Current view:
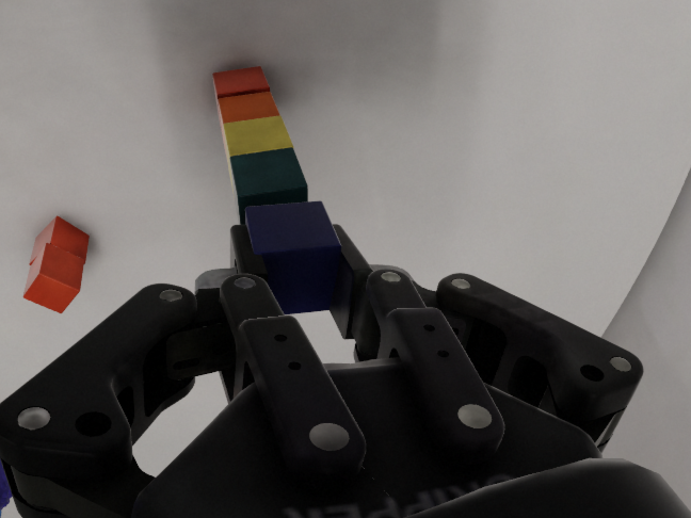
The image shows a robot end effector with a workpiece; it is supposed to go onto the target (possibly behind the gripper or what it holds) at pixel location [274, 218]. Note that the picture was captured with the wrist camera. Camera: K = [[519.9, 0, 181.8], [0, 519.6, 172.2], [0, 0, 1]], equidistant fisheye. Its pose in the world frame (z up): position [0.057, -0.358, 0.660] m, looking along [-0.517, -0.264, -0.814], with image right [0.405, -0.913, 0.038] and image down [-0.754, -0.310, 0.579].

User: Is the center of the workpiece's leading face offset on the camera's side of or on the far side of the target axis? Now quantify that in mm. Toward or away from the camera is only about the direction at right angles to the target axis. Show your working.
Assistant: Leading end at (283, 234), target at (274, 218)
Gap along the axis ≈ 15.2 mm
Pushed straight on, it lands at (275, 206)
Its miss has a component of 11.2 px towards the camera
Scale that way ≈ 2.07 px/mm
Offset = 11.2 / 2.07 = 5.4 mm
So: Camera's side, 5.4 mm
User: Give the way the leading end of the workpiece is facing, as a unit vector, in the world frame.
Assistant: [-0.10, -0.09, -0.99]
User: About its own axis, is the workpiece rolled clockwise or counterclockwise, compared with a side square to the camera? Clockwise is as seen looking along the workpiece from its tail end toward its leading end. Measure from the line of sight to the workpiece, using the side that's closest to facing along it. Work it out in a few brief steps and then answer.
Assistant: Across its leading end, its midline runs from (245, 238) to (320, 231)
Square to the camera, that would run from (246, 245) to (319, 224)
So it's rolled about 14° clockwise
So: Clockwise
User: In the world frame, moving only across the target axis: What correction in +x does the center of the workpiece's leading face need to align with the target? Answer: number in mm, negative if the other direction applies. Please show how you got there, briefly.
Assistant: Move right ≈ -1.4 mm, along [0.67, -0.74, 0.00]
Move away from the camera ≈ 5.4 mm, along [-0.74, -0.67, 0.00]
x: -1.4 × 0.67 + 5.4 × -0.74 = -4.9 mm
So: -4.9
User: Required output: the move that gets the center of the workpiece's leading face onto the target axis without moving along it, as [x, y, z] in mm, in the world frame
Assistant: [-5.0, -2.6, 0.0]
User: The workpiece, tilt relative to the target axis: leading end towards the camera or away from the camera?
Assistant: Away
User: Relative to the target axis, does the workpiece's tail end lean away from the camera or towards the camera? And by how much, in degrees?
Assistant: Towards, 8°
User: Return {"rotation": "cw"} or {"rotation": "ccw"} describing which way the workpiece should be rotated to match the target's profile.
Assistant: {"rotation": "ccw"}
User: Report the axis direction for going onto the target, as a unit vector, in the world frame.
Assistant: [0.00, 0.00, -1.00]
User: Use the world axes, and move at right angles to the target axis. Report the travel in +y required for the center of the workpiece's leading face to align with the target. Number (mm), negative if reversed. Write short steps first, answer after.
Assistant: Move right ≈ -1.4 mm, along [0.67, -0.74, 0.00]
Move away from the camera ≈ 5.4 mm, along [-0.74, -0.67, 0.00]
y: -1.4 × -0.74 + 5.4 × -0.67 = -2.6 mm
So: -2.6
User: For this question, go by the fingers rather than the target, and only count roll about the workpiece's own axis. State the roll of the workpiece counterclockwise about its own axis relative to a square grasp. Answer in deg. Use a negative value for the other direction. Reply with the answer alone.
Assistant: +5
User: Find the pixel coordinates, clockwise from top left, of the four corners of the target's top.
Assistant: (236, 195), (308, 185), (308, 238), (242, 248)
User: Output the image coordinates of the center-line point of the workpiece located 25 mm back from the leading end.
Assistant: (296, 283)
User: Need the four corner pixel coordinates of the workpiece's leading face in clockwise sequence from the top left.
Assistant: (244, 205), (322, 199), (317, 261), (245, 267)
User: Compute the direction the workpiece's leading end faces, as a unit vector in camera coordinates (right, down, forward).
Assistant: [0.00, -0.47, 0.88]
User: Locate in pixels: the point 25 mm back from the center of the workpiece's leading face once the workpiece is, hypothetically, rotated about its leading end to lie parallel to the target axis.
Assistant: (298, 290)
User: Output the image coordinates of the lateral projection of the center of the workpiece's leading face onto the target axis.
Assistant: (282, 246)
